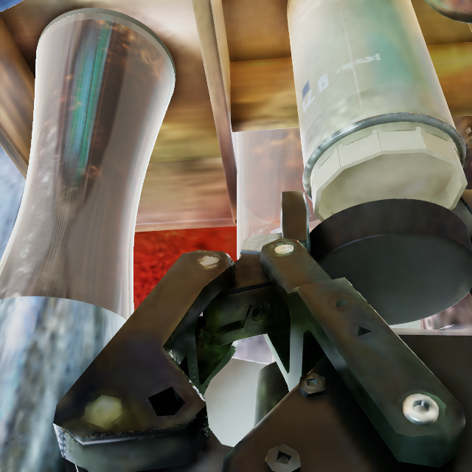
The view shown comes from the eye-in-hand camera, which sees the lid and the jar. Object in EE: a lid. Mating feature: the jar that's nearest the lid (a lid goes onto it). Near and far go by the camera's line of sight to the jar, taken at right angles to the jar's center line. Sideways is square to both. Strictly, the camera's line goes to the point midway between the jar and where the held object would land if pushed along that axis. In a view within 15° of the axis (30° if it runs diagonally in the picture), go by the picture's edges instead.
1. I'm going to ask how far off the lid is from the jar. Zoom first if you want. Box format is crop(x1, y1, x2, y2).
crop(192, 120, 472, 400)
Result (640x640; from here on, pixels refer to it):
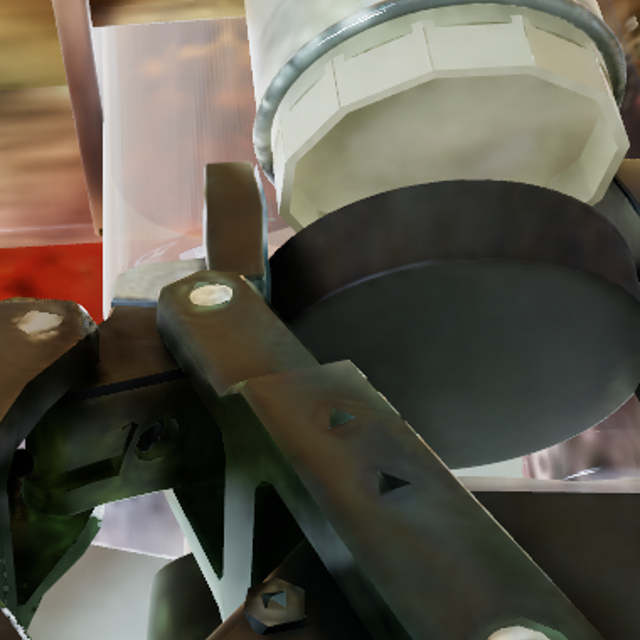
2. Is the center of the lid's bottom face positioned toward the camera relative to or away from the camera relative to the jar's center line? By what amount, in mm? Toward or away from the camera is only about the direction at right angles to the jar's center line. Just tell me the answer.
away, 11.9 mm
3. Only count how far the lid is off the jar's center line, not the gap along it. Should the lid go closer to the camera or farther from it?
Closer
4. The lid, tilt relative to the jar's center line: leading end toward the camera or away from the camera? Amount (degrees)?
away, 6 degrees
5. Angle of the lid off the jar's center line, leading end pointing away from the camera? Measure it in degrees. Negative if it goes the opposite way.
6
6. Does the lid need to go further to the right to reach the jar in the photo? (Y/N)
Y
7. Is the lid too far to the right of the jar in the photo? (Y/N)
N
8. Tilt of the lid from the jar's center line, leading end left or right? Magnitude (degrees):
0 degrees
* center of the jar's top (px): (447, 180)
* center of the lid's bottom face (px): (433, 305)
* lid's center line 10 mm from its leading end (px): (444, 368)
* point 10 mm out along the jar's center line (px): (461, 244)
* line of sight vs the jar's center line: 55 degrees
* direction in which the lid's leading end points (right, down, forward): [0.03, -0.78, 0.62]
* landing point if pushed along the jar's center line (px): (419, 237)
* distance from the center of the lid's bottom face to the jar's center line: 12.9 mm
